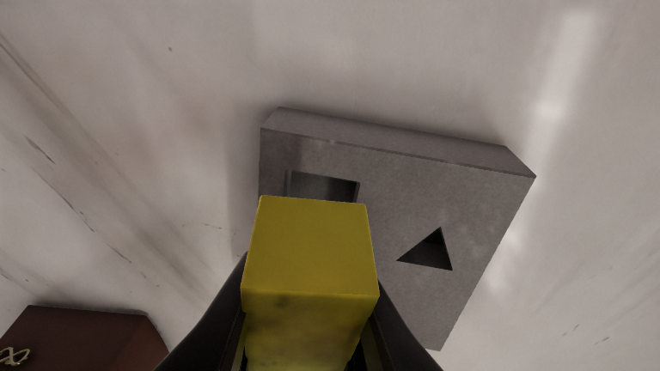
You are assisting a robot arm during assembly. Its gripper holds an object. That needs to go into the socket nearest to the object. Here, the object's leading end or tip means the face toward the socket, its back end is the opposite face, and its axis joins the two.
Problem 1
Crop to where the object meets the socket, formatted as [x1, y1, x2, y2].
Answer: [160, 0, 530, 370]
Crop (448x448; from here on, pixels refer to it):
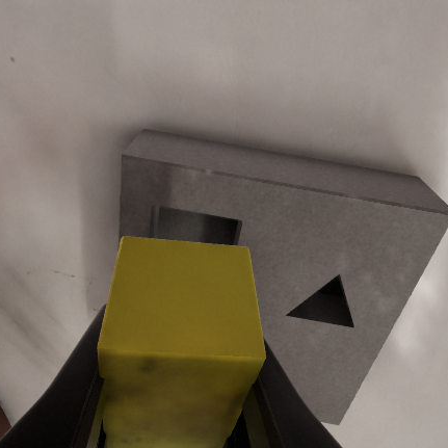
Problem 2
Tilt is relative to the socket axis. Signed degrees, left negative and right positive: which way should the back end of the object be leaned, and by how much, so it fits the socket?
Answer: -8°
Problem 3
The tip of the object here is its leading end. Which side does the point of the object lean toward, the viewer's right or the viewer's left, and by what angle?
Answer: The viewer's left, 8°
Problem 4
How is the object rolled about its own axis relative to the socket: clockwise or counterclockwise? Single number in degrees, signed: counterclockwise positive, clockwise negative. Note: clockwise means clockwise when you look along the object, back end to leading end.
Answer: 0
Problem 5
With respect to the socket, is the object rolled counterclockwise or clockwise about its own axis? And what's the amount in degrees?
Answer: 0 degrees
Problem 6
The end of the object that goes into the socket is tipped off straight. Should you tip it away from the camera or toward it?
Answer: away
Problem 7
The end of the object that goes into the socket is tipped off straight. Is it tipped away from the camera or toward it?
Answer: toward
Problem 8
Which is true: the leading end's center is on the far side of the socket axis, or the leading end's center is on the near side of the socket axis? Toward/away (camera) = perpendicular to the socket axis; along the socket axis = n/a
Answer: Near side
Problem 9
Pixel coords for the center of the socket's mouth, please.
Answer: [186, 281]
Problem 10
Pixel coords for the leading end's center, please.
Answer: [175, 315]
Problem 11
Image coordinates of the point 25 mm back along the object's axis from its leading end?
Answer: [171, 406]
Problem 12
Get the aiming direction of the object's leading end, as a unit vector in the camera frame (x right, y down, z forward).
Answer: [-0.02, -0.65, 0.76]
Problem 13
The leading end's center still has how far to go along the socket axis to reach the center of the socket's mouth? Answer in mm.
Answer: 31 mm
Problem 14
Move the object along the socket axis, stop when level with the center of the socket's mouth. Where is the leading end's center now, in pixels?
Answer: [189, 252]
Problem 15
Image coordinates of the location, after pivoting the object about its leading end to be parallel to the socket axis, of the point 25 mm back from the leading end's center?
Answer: [157, 394]
